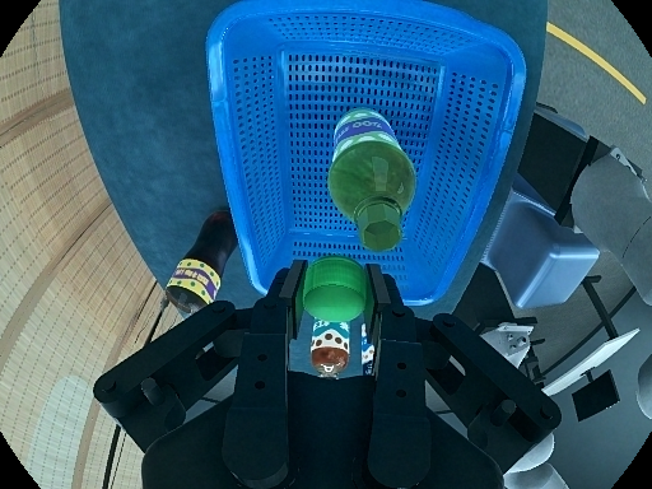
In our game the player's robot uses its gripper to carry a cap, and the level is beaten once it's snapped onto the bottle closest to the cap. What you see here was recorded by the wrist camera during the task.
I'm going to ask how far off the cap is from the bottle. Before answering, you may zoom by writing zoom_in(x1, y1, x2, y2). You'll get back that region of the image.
zoom_in(270, 190, 460, 380)
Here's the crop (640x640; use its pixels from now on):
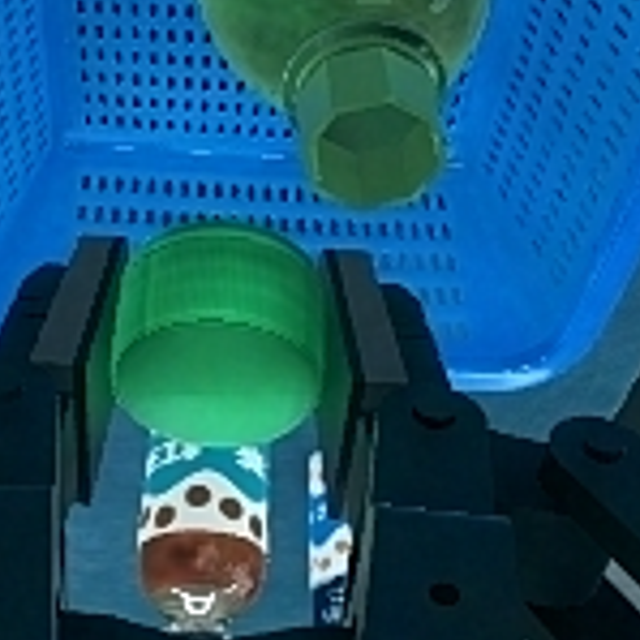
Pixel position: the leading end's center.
(222,296)
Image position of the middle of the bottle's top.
(375,157)
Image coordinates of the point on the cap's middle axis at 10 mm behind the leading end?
(218,345)
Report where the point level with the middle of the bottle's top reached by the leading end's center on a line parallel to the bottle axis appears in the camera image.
(227,188)
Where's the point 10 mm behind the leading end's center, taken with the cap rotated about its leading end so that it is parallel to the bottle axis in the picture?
(219,348)
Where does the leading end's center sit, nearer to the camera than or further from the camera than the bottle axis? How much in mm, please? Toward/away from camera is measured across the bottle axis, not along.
5 mm further
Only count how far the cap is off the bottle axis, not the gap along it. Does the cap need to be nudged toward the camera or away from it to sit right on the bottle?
Toward it
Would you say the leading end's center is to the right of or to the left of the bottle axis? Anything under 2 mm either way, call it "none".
Left
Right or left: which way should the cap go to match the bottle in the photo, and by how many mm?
Right, 25 mm
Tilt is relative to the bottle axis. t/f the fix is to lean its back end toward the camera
false
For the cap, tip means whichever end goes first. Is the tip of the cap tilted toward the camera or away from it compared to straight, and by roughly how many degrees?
Away from the camera, 4°
